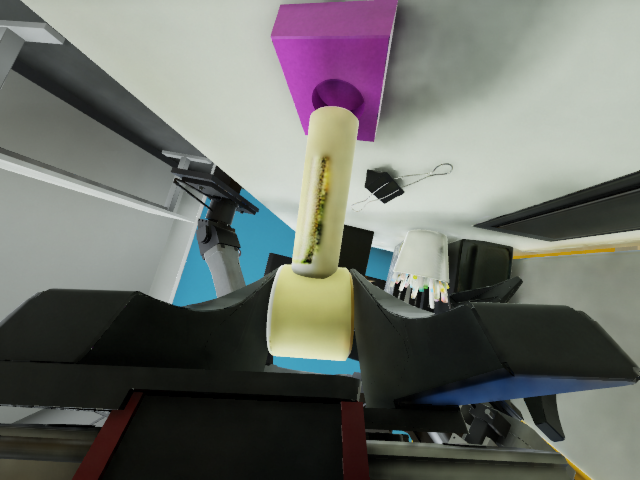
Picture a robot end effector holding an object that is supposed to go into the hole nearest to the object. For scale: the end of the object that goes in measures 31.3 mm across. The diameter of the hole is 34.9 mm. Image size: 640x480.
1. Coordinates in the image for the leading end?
[333, 117]
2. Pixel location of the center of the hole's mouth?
[337, 104]
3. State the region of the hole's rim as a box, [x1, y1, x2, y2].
[311, 79, 364, 124]
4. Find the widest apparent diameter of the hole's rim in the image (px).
55
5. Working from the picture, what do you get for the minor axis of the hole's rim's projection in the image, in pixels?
44
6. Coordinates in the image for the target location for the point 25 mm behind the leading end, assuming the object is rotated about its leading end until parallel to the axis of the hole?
[324, 153]
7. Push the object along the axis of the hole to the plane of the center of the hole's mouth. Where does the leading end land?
[337, 101]
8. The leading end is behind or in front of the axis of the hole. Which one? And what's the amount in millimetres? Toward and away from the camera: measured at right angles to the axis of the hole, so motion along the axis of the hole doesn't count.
2.7 mm in front
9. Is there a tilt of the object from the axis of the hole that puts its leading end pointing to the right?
No
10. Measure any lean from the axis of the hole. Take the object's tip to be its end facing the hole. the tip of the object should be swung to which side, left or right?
right
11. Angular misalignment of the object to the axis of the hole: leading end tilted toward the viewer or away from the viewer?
Toward
